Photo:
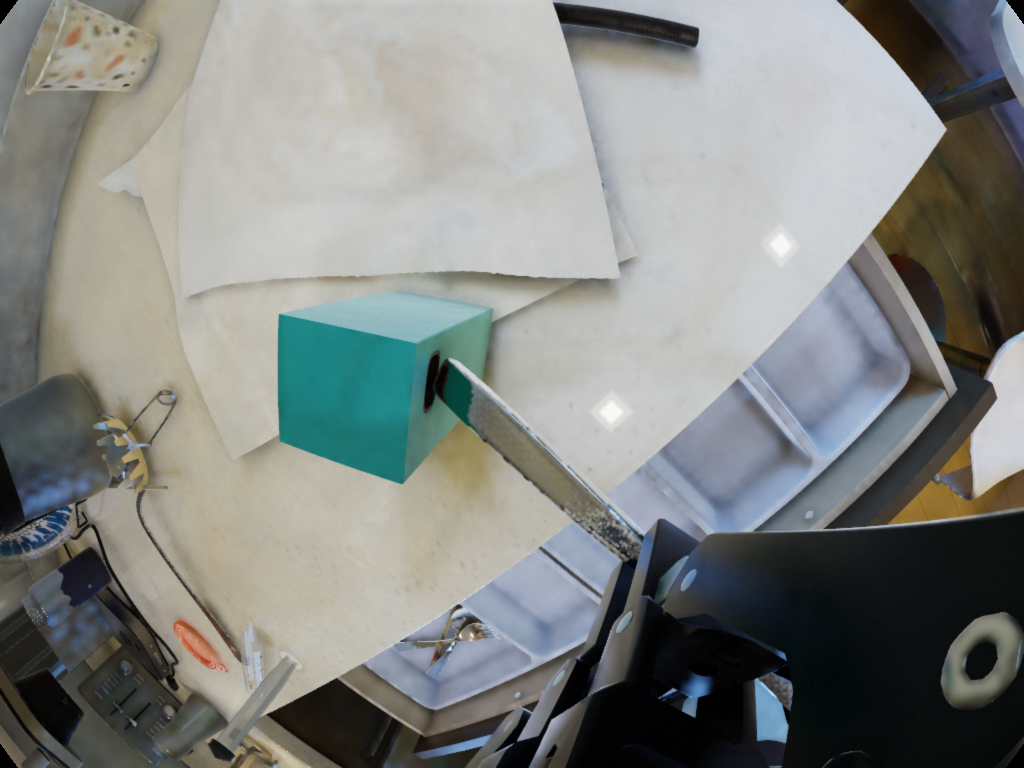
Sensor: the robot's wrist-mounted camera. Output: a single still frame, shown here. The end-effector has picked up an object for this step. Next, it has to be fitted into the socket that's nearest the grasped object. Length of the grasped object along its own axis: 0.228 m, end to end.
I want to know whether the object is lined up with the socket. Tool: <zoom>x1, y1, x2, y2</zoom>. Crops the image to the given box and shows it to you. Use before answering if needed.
<zoom>390, 260, 580, 450</zoom>
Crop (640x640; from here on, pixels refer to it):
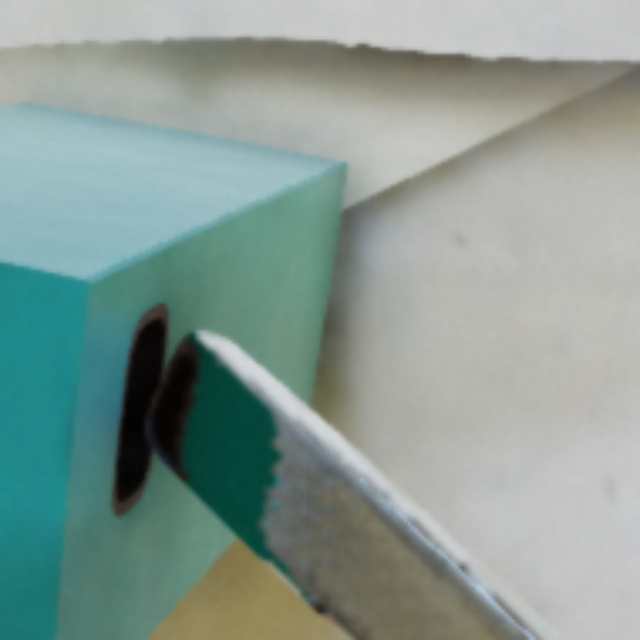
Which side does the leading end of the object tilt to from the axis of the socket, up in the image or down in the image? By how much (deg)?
up, 24°
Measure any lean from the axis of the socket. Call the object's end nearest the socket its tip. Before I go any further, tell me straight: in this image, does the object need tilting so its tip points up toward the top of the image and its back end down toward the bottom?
No
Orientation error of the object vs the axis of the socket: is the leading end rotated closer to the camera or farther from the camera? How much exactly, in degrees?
farther, 22°
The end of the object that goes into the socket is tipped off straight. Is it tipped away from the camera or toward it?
away
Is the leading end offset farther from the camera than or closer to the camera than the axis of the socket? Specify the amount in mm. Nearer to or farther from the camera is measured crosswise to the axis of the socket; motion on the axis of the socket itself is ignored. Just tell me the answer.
farther, 0.9 mm
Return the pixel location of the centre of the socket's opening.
[140, 410]
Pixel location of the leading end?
[170, 377]
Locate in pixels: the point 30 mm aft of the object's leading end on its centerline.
[362, 556]
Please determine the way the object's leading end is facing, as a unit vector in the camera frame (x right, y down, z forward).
[-0.67, -0.56, 0.48]
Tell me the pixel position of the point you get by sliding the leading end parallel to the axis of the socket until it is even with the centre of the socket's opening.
[152, 372]
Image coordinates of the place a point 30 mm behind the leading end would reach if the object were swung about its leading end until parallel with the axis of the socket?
[453, 443]
